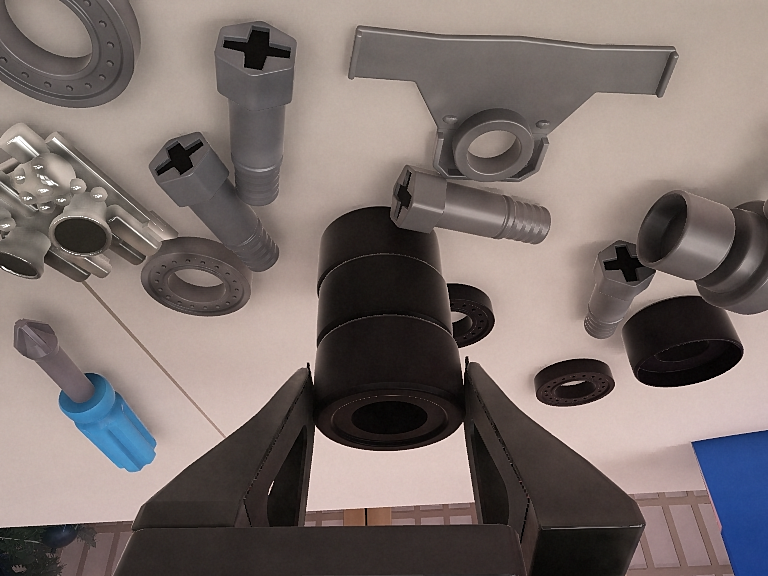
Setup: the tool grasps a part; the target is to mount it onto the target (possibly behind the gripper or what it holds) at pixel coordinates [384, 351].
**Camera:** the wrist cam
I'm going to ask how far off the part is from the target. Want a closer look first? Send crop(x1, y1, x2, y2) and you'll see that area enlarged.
crop(250, 220, 510, 480)
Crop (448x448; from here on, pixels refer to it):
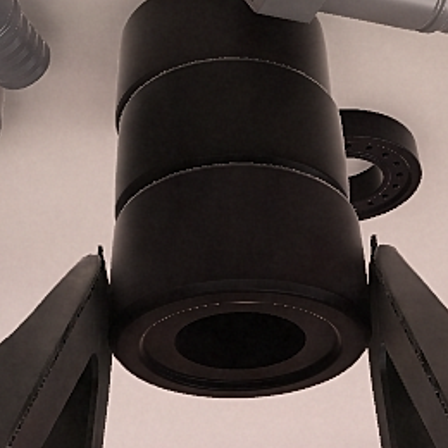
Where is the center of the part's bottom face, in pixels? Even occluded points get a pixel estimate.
x=236, y=231
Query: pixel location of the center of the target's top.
x=232, y=225
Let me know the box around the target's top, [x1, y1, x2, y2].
[118, 161, 348, 279]
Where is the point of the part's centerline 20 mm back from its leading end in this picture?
x=239, y=332
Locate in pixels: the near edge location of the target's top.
x=230, y=160
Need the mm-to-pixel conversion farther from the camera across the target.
2.7
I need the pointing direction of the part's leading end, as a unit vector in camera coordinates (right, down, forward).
[-0.02, -0.78, 0.62]
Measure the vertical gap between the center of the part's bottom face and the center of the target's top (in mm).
3.4 mm
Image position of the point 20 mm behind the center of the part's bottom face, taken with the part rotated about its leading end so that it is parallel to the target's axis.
x=239, y=334
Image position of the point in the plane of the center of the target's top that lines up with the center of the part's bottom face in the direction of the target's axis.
x=236, y=215
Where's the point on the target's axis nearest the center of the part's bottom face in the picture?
x=232, y=241
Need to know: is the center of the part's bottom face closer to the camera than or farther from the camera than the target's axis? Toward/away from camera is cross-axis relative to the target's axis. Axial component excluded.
Closer
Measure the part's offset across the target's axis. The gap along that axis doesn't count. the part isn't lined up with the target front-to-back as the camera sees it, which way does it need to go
back, away from the camera
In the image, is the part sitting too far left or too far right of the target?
Right
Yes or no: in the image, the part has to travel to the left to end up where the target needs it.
Yes
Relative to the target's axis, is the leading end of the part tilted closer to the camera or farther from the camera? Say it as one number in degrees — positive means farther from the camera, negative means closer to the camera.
2
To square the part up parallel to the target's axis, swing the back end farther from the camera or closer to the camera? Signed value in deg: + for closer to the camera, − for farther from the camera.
-2
